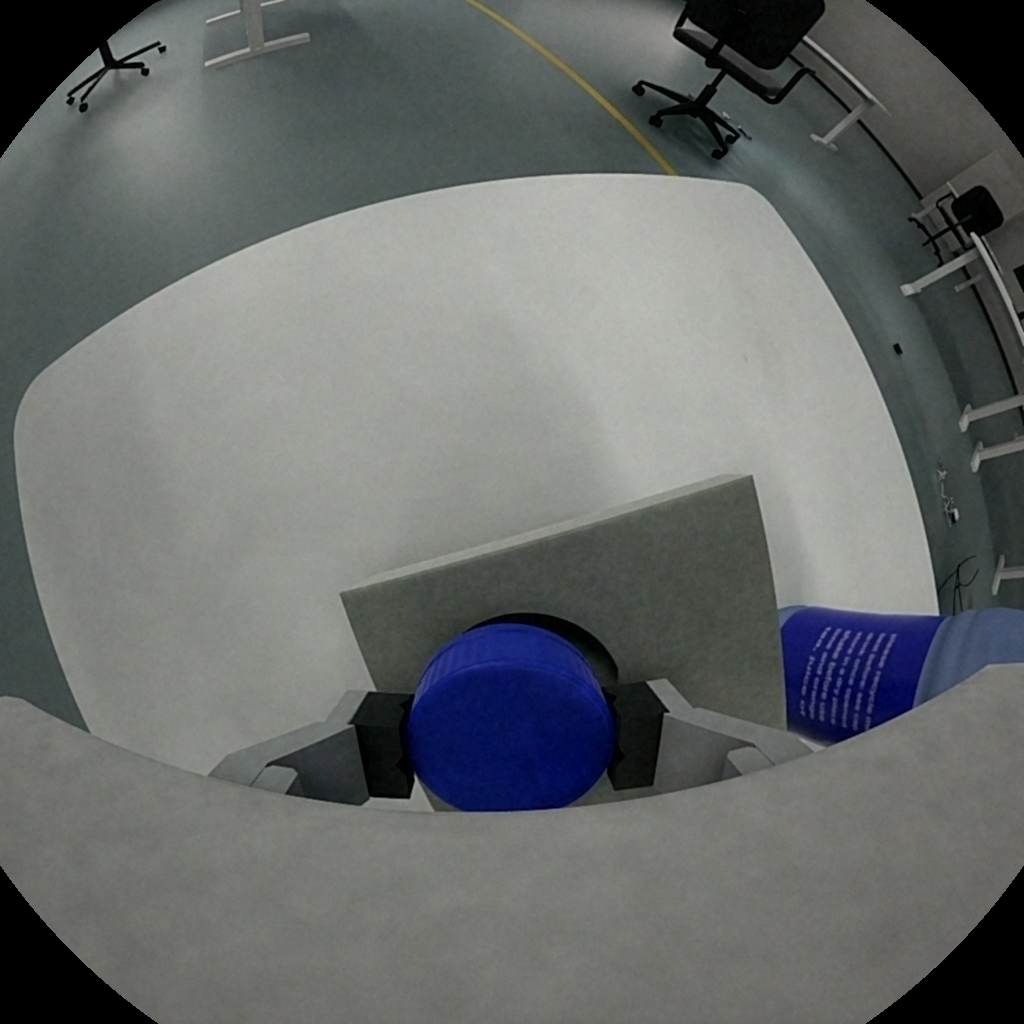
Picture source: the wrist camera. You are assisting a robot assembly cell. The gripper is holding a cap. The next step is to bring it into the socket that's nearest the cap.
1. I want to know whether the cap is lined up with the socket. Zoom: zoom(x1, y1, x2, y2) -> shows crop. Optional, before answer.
zoom(320, 470, 730, 880)
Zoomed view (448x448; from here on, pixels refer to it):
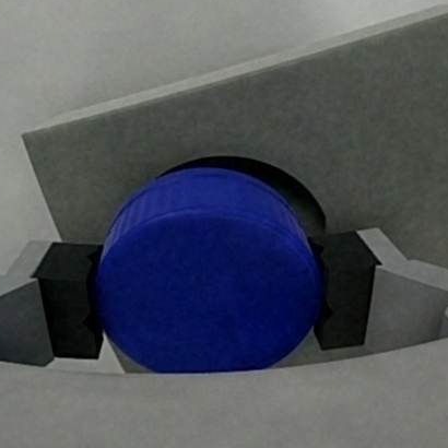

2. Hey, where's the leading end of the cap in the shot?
(205, 257)

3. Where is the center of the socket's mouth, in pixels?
(226, 251)

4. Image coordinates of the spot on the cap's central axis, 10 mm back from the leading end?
(206, 284)

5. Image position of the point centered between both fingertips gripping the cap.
(205, 270)

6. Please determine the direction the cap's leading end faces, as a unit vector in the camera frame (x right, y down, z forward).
[-0.03, -0.08, 1.00]

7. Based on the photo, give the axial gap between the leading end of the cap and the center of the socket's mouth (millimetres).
6

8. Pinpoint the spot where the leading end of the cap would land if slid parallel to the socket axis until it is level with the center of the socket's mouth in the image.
(209, 243)

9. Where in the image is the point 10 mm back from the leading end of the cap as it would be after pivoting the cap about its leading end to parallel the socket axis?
(198, 284)

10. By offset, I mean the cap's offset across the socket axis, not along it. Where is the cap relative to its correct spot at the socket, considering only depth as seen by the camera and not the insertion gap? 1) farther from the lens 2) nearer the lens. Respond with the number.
2

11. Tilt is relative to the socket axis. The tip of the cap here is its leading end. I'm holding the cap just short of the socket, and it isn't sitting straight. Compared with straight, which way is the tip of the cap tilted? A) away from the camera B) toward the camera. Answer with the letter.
A

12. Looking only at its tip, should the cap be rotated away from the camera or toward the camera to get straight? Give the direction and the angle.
Toward the camera, 1.8°

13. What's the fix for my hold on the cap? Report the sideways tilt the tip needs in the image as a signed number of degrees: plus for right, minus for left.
8.2°

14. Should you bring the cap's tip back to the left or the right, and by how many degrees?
The right, 8.2°
